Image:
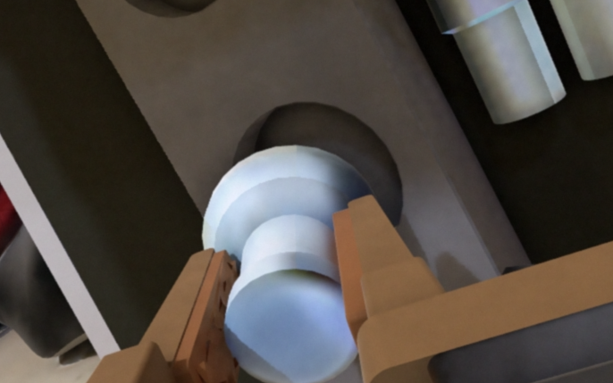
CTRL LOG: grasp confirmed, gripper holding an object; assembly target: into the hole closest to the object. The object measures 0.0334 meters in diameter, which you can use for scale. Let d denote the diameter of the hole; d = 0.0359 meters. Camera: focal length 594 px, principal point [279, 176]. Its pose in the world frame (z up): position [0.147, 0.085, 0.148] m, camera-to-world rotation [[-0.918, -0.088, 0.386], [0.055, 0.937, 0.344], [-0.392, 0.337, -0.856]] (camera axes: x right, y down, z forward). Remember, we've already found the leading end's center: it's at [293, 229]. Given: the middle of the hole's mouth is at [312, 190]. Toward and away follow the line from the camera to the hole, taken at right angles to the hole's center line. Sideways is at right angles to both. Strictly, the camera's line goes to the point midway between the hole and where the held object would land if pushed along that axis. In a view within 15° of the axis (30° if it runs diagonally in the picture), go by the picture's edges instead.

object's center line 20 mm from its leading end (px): [293, 283]
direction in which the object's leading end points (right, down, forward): [0.02, -0.34, 0.94]
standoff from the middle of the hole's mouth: 8.3 mm
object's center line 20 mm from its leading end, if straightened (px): [247, 280]
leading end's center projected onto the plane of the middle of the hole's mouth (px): [308, 212]
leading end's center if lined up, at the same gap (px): [297, 206]

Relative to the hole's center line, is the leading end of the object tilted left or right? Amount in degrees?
16° left

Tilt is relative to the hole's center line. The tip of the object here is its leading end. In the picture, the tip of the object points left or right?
left

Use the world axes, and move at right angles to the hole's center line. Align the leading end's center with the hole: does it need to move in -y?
yes

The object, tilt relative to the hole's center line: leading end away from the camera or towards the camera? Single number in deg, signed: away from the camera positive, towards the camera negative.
+15

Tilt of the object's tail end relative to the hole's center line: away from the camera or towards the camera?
towards

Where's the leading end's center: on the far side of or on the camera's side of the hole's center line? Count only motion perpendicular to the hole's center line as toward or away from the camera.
far side

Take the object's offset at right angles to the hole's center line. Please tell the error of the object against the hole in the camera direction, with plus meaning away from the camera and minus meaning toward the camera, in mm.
+4.4 mm

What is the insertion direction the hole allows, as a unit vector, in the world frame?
[0.00, 0.00, -1.00]

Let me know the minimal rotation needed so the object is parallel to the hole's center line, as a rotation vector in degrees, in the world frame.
[0, 22, 0]
